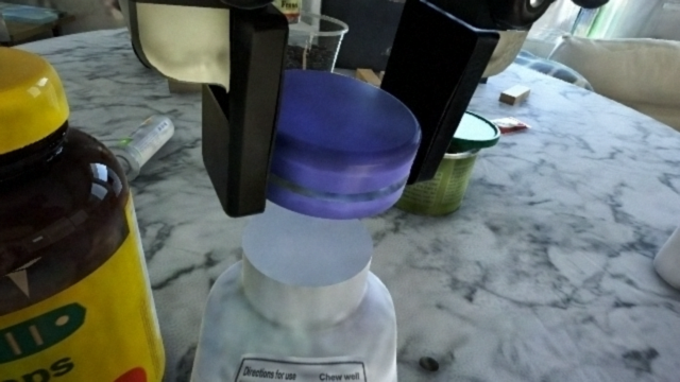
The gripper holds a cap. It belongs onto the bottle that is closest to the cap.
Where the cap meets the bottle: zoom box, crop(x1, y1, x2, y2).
crop(190, 80, 480, 370)
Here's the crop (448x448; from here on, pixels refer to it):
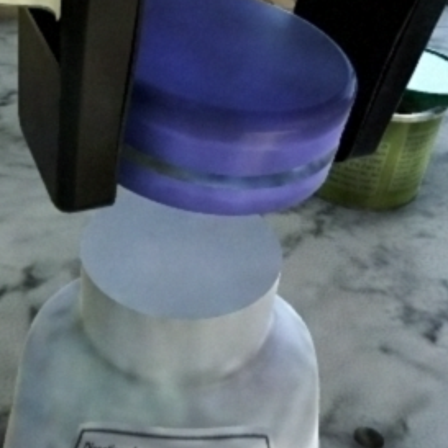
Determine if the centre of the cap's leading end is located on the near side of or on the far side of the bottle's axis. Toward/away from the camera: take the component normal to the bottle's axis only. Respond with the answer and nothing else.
near side
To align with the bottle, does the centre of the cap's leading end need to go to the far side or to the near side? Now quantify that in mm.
far side, 1.3 mm
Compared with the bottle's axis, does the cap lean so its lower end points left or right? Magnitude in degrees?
left, 5°
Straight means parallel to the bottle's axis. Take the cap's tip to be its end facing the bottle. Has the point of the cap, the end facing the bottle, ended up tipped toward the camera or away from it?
Away from it
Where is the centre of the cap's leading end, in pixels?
x=202, y=129
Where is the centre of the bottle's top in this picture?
x=182, y=243
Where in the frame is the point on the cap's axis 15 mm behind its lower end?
x=221, y=39
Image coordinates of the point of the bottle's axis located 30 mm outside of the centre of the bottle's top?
x=197, y=89
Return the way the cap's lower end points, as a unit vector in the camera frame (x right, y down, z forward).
[-0.20, 0.78, 0.60]
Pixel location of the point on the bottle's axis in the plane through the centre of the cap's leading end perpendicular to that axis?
x=194, y=123
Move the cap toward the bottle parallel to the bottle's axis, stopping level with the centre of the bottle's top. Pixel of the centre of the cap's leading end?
x=190, y=249
